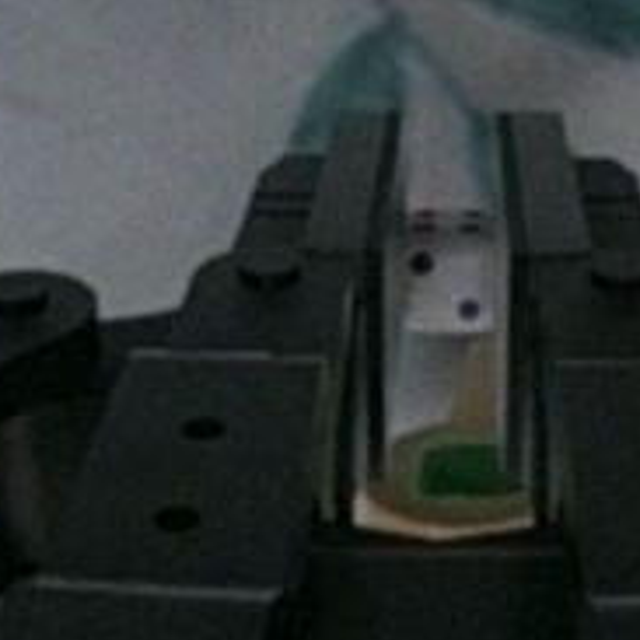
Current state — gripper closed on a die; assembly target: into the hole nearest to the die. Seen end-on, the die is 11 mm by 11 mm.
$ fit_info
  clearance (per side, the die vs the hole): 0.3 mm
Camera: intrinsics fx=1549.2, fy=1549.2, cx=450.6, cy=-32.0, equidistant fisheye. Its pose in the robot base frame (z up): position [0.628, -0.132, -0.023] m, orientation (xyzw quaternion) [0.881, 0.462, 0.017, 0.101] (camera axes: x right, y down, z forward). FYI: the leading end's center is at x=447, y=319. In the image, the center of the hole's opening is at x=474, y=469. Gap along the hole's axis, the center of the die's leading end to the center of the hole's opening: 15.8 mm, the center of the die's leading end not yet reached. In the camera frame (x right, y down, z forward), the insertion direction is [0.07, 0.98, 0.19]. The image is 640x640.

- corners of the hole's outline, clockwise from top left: x=424, y=445, x=529, y=441, x=527, y=495, x=414, y=498
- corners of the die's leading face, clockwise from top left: x=401, y=300, x=498, y=302, x=497, y=338, x=393, y=336
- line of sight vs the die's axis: 69°
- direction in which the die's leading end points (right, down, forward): [-0.01, 0.99, 0.13]
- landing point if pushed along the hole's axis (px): x=458, y=449
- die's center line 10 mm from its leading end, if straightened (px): x=440, y=231
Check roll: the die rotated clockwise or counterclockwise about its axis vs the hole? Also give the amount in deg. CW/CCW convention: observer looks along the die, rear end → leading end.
2° counterclockwise
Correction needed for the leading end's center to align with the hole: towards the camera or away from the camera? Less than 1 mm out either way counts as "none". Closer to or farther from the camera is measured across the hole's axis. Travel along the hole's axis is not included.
towards
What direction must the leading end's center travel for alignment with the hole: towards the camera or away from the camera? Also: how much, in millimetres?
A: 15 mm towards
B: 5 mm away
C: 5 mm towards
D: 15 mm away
C
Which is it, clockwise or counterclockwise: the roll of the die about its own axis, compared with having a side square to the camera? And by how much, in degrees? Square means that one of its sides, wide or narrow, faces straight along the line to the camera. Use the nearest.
2° clockwise
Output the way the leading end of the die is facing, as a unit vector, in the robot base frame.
[0.82, -0.57, 0.06]
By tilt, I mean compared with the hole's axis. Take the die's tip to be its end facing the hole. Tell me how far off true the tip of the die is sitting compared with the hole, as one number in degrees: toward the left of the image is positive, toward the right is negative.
5°
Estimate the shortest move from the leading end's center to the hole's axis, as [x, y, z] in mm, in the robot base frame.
[1.0, 1.7, 4.6]
